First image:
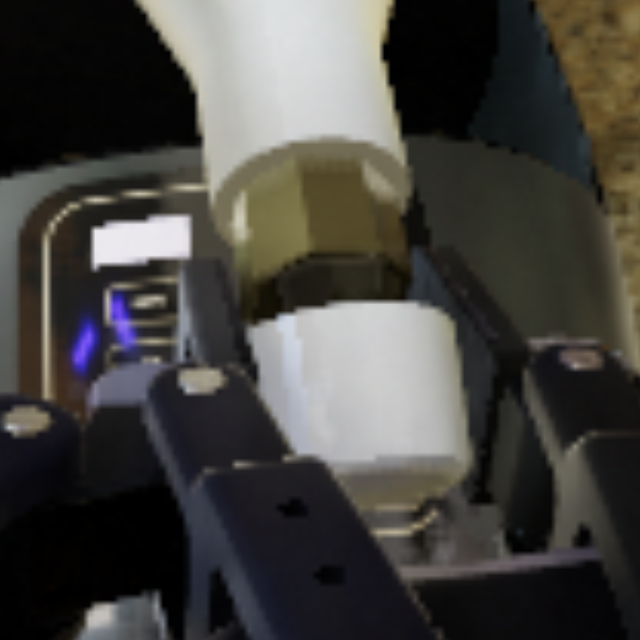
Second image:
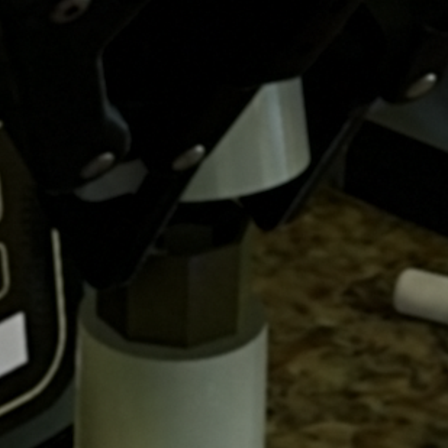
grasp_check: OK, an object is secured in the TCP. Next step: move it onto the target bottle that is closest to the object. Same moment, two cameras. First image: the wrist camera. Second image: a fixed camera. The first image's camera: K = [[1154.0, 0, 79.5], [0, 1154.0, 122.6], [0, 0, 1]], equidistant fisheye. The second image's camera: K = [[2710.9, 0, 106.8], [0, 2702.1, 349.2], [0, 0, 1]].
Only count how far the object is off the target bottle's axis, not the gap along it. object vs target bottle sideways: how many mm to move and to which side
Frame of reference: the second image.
5 mm, left
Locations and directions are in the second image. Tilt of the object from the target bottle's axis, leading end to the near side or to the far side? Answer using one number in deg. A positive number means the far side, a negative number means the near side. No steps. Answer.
-8.5
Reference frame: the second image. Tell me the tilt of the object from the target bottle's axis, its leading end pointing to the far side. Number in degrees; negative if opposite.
-8.5
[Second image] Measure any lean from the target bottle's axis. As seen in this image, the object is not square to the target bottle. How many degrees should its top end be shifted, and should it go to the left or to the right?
7.6 degrees, to the right
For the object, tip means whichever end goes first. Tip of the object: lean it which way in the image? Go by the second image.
Left
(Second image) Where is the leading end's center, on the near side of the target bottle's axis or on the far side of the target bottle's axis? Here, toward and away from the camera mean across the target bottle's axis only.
Near side
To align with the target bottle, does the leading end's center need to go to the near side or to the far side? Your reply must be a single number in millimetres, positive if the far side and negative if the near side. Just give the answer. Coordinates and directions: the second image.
+5
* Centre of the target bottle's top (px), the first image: (328, 298)
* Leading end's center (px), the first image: (339, 345)
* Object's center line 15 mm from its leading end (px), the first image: (352, 455)
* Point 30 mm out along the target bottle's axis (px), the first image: (356, 489)
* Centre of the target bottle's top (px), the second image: (175, 220)
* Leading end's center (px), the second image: (210, 167)
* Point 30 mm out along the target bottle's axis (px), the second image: (180, 49)
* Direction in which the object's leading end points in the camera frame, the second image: [0.12, 0.92, 0.37]
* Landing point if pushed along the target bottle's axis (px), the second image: (208, 236)
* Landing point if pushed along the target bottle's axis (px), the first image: (327, 269)
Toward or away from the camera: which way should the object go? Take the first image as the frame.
Away from the camera
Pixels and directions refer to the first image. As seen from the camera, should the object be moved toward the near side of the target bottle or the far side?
far
